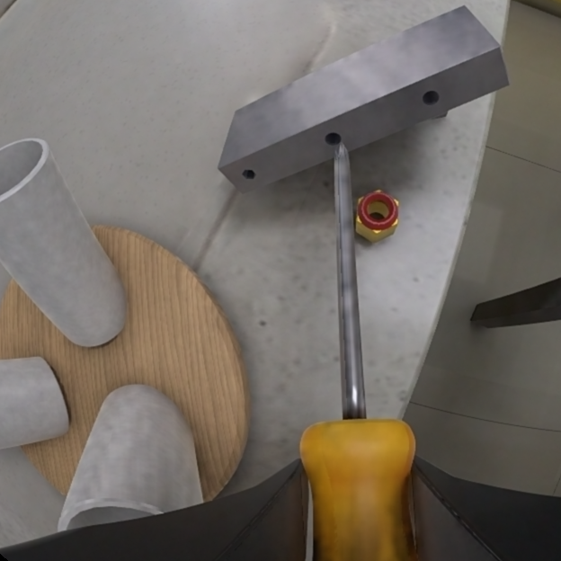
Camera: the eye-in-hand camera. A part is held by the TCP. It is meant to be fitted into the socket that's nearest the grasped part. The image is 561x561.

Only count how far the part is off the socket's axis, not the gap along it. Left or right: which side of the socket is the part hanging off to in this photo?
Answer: right
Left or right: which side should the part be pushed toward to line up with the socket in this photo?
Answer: left
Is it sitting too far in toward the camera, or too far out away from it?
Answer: Too far in toward the camera
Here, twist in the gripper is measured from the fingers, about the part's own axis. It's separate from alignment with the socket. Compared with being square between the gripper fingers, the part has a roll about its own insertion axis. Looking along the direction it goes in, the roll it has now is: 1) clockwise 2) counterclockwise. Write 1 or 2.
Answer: 2
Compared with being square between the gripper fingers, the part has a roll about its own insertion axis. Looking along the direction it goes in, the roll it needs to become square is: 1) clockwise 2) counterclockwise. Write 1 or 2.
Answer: 1
